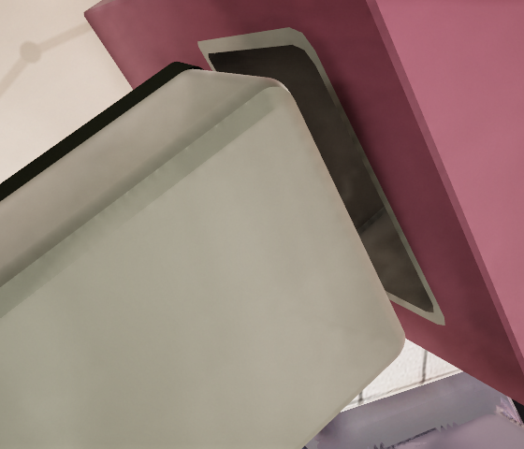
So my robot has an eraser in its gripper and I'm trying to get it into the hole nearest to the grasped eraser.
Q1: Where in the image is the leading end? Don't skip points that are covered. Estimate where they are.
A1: (299, 198)
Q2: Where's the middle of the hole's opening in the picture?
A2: (319, 181)
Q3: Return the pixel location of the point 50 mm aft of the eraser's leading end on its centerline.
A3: (18, 429)
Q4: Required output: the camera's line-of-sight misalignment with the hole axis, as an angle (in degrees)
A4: 68°
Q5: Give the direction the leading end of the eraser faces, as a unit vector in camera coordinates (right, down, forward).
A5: [0.76, -0.62, 0.22]
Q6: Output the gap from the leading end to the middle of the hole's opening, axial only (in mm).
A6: 7.1 mm
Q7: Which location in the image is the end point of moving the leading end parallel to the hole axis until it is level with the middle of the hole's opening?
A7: (332, 170)
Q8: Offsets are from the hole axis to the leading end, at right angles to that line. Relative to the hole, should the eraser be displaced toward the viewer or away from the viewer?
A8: Away from the viewer
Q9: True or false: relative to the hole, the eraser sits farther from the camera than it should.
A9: False
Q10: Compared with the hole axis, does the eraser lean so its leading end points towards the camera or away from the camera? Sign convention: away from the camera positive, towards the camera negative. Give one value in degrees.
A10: -1
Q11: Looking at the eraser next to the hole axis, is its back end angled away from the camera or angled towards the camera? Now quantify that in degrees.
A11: away, 1°
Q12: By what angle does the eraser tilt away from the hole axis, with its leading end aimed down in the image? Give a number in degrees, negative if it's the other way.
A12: 1
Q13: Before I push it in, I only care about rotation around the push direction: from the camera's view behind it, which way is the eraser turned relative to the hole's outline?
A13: Clockwise
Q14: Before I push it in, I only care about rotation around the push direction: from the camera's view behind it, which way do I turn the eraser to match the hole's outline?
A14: Counterclockwise
